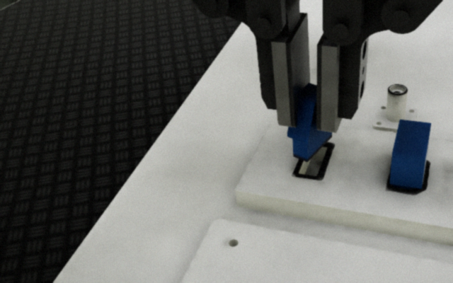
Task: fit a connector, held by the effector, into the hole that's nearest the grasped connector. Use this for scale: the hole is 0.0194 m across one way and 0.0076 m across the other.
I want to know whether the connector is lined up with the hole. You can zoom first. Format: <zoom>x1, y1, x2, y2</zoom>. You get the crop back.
<zoom>250, 70, 400, 220</zoom>
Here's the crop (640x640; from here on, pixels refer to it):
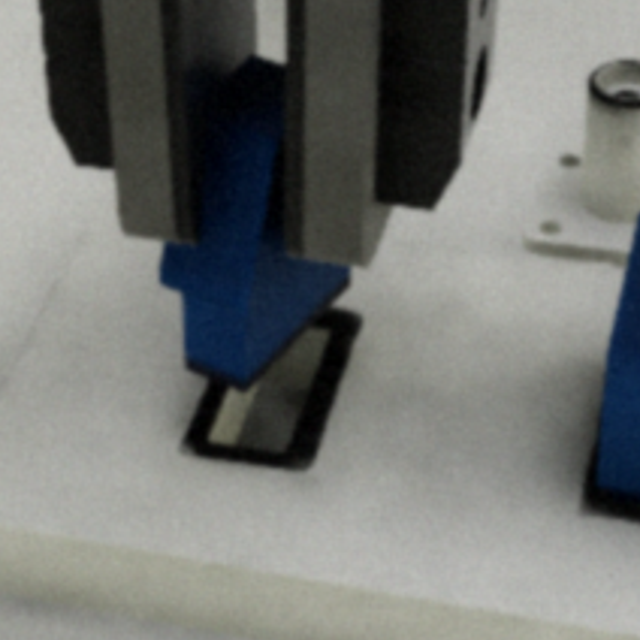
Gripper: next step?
Roll the connector 18° counterclockwise, as seen from its rear end. Move the connector 1 mm towards the camera. Then guide it straight in.
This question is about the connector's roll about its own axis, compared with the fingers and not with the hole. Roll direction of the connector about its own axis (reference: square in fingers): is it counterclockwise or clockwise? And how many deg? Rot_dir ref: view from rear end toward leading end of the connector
18° clockwise
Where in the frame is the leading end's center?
(269, 325)
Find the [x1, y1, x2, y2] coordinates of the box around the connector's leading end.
[184, 261, 351, 393]
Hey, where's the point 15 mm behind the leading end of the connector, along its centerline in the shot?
(266, 195)
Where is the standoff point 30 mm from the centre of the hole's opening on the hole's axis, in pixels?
(265, 113)
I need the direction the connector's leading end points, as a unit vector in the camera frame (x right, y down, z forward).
[0.11, 0.77, 0.63]
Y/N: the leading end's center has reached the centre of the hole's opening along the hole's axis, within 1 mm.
no
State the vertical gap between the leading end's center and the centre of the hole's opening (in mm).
6
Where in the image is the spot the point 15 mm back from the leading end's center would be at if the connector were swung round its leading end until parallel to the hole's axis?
(266, 192)
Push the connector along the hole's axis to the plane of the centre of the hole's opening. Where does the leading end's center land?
(270, 377)
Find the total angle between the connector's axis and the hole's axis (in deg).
2
